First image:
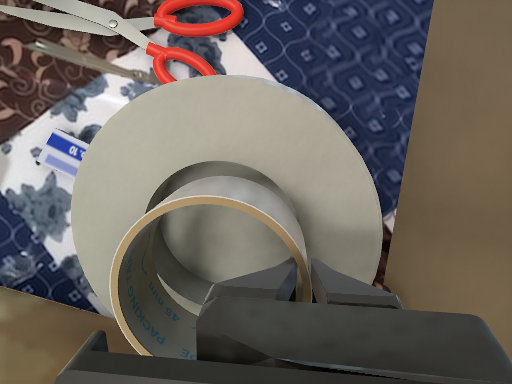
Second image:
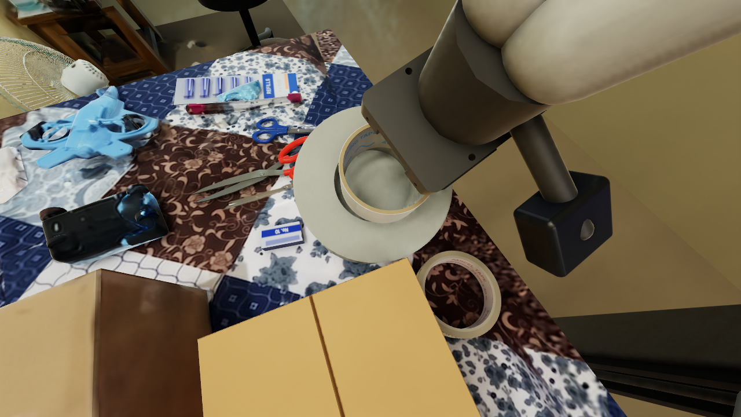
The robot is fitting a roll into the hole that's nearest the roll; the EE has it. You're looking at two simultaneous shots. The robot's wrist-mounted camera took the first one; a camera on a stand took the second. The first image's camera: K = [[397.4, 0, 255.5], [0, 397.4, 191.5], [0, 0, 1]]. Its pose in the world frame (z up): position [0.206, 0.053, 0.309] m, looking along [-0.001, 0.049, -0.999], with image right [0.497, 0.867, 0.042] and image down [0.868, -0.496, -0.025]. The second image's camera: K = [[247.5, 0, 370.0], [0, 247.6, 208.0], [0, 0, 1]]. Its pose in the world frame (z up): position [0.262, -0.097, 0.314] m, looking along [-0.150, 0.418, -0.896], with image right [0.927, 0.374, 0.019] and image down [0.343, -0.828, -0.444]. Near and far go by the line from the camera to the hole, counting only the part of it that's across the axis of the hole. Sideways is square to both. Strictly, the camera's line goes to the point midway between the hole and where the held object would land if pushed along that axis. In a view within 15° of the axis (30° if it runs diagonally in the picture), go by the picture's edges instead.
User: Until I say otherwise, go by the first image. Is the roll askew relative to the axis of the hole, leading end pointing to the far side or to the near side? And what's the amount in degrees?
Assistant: far side, 5°

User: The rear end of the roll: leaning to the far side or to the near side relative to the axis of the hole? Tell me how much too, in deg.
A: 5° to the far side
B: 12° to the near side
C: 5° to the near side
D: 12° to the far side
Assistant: C

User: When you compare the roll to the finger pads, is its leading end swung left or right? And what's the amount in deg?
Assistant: left, 4°

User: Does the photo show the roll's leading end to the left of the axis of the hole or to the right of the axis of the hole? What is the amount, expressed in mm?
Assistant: right, 5.0 mm

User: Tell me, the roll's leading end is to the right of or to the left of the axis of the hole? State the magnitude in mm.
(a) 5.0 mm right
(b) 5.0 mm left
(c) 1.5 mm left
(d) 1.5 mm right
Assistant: a

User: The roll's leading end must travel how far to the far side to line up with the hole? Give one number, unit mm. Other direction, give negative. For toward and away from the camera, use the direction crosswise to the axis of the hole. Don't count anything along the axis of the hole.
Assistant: -4.3

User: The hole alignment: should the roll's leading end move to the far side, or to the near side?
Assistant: near side
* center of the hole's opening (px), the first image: [221, 239]
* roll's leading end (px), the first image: [224, 255]
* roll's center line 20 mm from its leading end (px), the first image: [218, 270]
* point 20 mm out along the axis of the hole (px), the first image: [213, 256]
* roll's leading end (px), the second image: [382, 182]
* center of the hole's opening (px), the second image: [375, 180]
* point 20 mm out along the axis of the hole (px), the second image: [378, 176]
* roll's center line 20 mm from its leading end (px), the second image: [384, 175]
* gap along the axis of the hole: 6.4 mm
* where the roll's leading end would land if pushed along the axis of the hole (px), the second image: [381, 183]
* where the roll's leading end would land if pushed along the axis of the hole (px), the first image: [226, 249]

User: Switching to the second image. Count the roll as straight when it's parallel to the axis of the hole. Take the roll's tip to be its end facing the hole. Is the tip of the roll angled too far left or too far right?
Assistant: Too far right
